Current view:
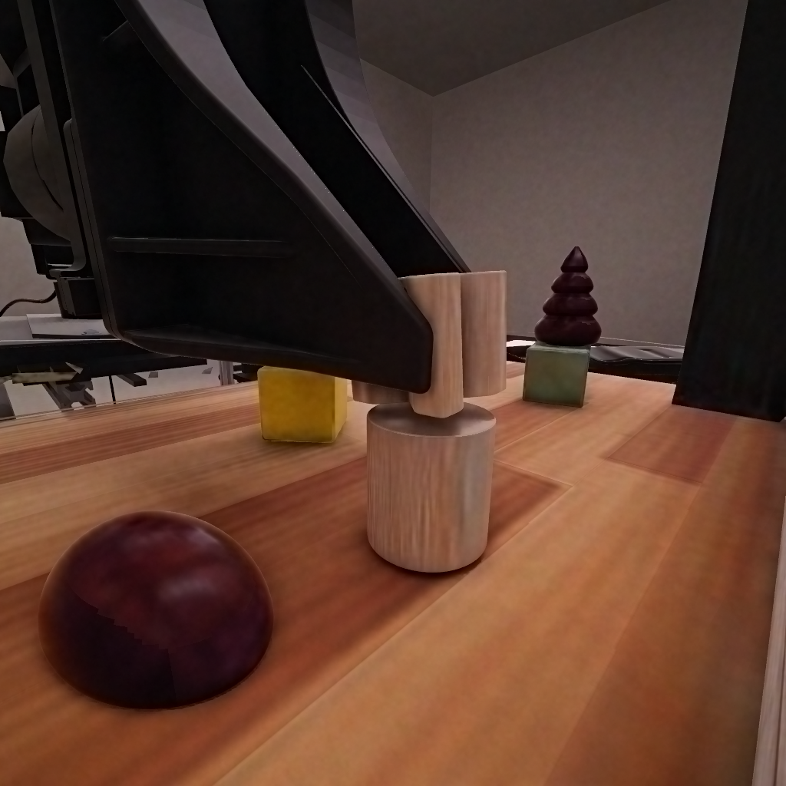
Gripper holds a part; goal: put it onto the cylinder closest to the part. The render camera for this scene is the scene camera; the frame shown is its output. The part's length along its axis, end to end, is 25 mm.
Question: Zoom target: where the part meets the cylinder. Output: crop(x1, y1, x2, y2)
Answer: crop(270, 230, 530, 490)
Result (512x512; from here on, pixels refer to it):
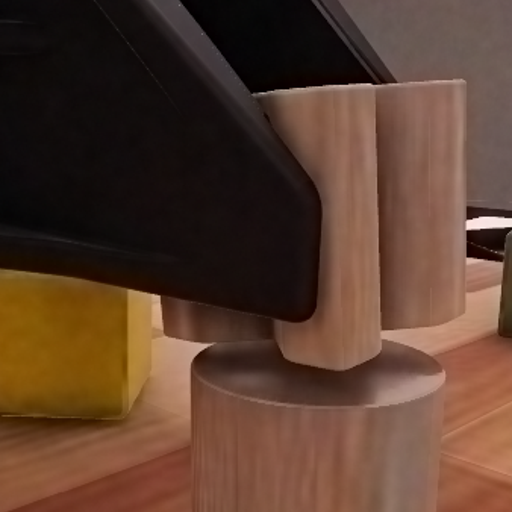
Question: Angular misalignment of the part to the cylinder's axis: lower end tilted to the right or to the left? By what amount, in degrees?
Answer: Right, 4.4 degrees
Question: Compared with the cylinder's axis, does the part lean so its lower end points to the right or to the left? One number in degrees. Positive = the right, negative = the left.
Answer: 4.4
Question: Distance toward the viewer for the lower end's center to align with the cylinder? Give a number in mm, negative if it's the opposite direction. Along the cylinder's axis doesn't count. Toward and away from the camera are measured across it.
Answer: 0.4
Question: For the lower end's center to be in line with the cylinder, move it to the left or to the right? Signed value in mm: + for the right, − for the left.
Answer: 0.3
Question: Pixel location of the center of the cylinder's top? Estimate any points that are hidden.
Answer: [316, 362]
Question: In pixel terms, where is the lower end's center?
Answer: [315, 324]
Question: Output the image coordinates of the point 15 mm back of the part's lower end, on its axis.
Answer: [308, 188]
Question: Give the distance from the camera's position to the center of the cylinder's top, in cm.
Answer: 9.0 cm
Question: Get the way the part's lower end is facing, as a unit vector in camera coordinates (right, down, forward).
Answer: [0.07, 0.96, 0.25]
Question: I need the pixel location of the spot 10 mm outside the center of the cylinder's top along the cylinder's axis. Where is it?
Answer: [319, 274]
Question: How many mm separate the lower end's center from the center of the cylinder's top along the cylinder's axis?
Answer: 4.2 mm
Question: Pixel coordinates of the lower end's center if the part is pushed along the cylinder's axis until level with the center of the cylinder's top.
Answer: [313, 361]
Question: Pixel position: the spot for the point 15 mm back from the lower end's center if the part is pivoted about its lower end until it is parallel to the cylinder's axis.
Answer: [319, 188]
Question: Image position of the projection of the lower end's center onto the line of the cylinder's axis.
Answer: [317, 325]
